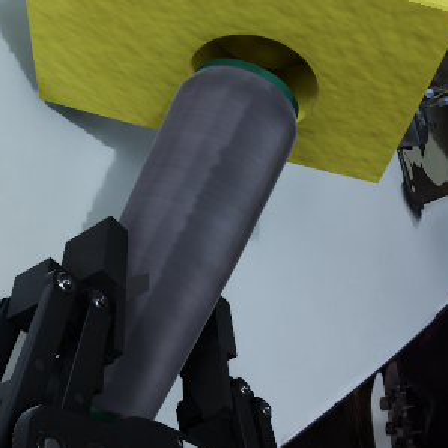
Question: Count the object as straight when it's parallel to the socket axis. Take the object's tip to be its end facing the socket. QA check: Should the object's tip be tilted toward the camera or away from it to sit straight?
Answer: The tip should be tilted 7° away from the camera.
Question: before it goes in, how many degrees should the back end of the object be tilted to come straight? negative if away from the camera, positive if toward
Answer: +7°
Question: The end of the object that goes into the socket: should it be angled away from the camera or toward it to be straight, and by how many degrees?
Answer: Away from the camera, 7°
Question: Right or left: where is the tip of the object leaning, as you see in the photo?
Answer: right
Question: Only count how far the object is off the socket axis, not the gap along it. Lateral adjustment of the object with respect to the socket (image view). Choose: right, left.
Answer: Right
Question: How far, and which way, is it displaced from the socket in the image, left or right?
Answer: 1.2 mm left
